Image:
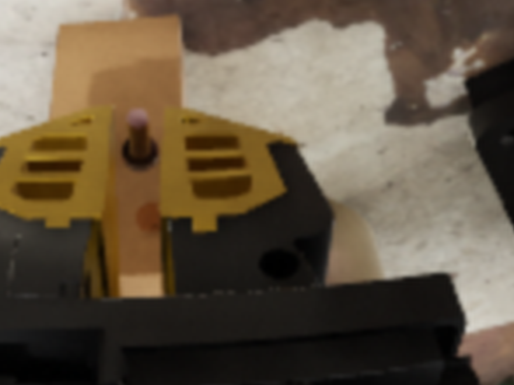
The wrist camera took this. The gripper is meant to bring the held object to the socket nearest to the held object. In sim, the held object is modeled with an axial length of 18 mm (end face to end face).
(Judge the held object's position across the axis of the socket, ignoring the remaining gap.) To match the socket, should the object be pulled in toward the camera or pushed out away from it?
Pushed out
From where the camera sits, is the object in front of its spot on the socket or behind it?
in front
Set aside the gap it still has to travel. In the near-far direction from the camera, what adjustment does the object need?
Move it farther from the camera.
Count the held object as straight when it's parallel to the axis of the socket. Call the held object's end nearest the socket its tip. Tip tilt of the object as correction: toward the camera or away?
As correction, the tip should be tilted 11° toward the camera.
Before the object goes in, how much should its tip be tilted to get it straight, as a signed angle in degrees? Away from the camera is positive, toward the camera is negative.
-11°
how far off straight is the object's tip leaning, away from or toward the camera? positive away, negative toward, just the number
+11°
